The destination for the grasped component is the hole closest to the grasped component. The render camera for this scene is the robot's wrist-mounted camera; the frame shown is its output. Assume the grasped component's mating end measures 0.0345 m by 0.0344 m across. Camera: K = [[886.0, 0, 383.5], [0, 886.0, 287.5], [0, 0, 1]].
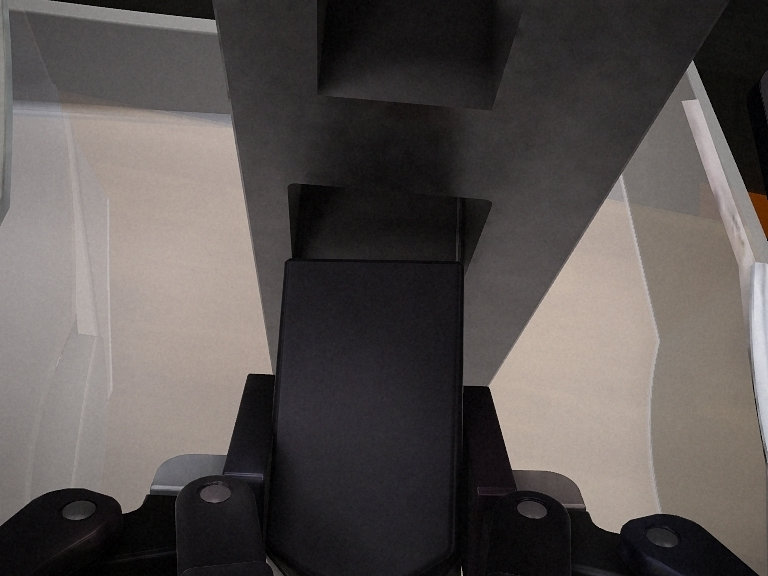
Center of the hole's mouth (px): (383, 237)
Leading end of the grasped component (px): (381, 279)
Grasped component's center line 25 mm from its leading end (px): (375, 402)
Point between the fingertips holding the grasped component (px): (366, 423)
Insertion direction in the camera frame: [0.06, -0.92, 0.39]
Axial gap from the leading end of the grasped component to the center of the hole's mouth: 0.61 cm
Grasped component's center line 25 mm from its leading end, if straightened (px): (373, 398)
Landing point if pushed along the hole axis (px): (383, 252)
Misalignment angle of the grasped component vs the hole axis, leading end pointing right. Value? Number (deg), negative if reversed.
-1
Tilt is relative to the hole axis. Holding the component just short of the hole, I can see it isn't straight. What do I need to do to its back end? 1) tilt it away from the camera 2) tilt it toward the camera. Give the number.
2
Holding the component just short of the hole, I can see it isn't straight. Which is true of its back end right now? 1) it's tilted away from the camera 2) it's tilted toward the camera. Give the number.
1
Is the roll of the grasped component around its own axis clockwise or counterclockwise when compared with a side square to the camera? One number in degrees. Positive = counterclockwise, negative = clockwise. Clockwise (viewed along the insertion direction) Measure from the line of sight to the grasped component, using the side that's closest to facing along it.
6
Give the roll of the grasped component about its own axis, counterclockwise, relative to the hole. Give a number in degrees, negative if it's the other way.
9
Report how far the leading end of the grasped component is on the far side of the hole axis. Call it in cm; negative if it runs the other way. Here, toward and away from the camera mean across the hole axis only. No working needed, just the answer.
0.73
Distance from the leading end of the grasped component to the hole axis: 0.73 cm
